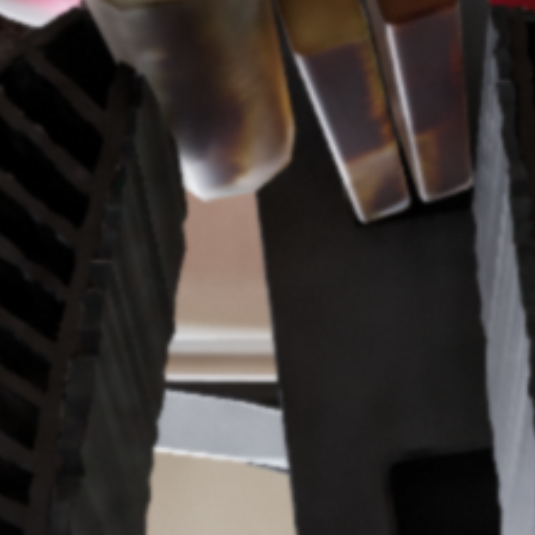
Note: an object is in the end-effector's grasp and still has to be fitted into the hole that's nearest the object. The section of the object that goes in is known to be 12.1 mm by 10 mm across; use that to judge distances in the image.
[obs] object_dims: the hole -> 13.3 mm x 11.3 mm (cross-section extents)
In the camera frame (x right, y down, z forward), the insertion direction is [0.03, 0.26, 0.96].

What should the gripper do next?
Turn the object 10° clockwise, as seen from its tail end. Then slide it straight in.
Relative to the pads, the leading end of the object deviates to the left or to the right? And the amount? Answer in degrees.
right, 4°
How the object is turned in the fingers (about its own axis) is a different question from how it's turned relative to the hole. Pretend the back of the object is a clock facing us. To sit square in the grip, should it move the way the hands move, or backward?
It should move the way the hands move, 18°.
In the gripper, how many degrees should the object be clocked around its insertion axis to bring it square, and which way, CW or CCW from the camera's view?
18° CW
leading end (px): (402, 162)
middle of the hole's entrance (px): (405, 165)
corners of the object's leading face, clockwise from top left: (331, 135), (443, 99), (474, 188), (360, 226)
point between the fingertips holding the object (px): (328, 115)
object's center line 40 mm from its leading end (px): (373, 28)
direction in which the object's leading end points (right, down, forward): [0.01, 0.25, 0.97]
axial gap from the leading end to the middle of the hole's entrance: 1.6 mm
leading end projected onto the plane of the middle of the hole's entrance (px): (403, 166)
